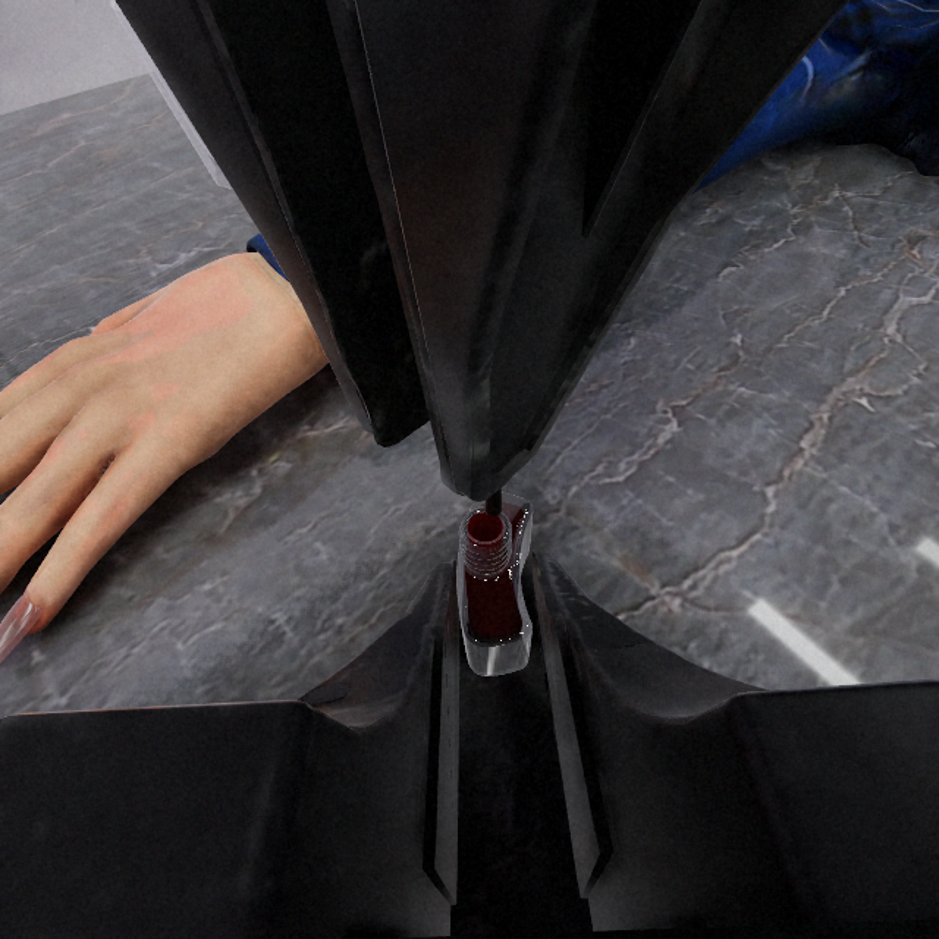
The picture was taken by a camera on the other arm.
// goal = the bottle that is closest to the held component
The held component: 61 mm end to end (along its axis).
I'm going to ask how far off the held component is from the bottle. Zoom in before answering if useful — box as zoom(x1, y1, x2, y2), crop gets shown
zoom(410, 450, 560, 600)
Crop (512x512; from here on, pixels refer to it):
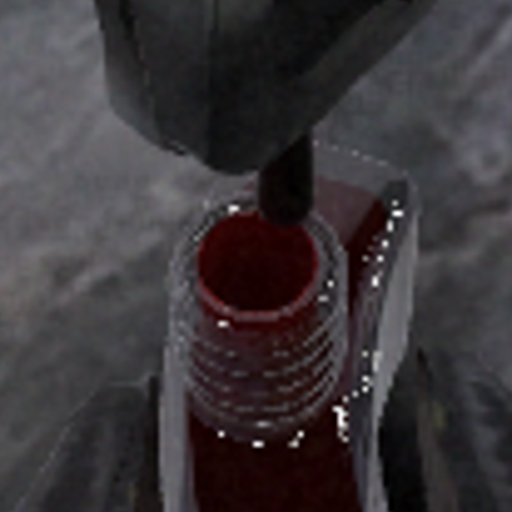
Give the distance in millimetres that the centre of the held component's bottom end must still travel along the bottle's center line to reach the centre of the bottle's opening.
1.9 mm
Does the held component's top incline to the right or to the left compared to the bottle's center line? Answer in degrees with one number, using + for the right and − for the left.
4
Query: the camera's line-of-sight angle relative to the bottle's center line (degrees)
31°
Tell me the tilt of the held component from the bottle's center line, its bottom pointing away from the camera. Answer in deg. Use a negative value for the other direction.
-2
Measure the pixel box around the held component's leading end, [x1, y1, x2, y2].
[254, 185, 314, 234]
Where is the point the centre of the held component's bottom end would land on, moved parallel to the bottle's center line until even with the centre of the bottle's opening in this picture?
[285, 224]
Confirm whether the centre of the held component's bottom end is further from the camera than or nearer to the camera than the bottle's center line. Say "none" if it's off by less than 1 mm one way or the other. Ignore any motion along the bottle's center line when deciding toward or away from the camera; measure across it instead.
Further
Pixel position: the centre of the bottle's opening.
[256, 260]
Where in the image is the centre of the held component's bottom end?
[284, 209]
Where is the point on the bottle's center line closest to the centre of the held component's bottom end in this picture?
[255, 245]
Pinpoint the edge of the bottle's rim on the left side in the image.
[200, 265]
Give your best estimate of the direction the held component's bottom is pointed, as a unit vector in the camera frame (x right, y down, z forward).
[0.01, 0.63, 0.78]
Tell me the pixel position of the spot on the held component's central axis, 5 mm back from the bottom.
[286, 163]
